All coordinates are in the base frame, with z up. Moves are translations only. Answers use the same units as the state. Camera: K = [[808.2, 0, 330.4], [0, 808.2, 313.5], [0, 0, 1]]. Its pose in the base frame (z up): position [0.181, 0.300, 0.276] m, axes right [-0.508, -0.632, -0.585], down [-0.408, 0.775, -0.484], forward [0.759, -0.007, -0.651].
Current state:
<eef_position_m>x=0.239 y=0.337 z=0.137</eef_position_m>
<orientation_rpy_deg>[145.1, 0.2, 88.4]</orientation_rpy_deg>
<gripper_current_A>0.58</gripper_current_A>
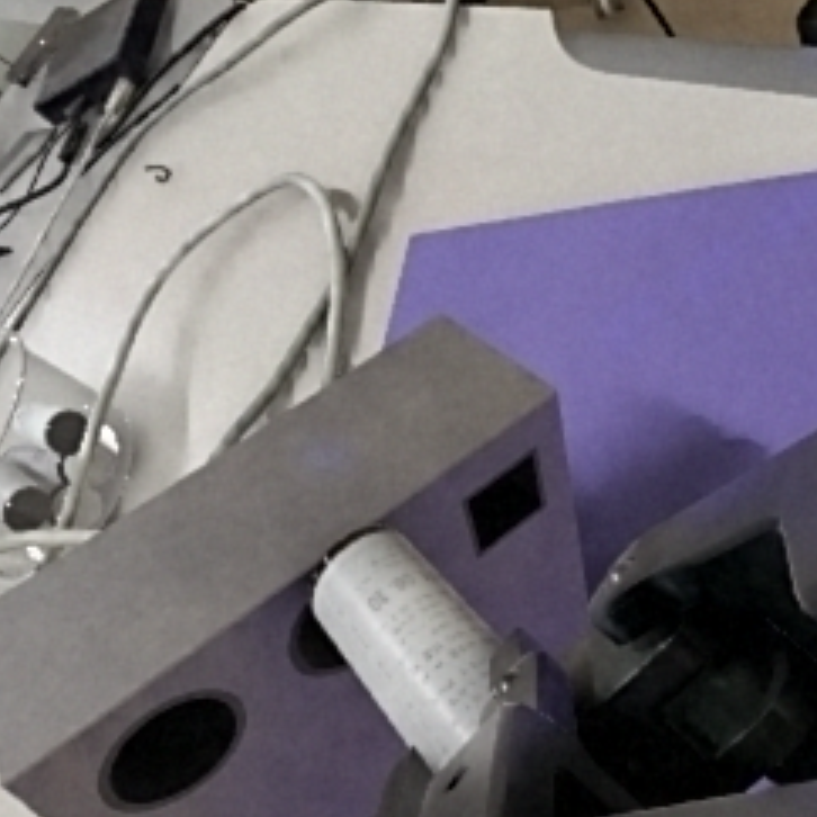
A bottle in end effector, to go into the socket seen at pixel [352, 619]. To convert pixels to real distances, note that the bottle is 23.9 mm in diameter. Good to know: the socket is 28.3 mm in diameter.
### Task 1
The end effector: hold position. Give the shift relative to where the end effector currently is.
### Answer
x=0.000 y=0.000 z=0.000
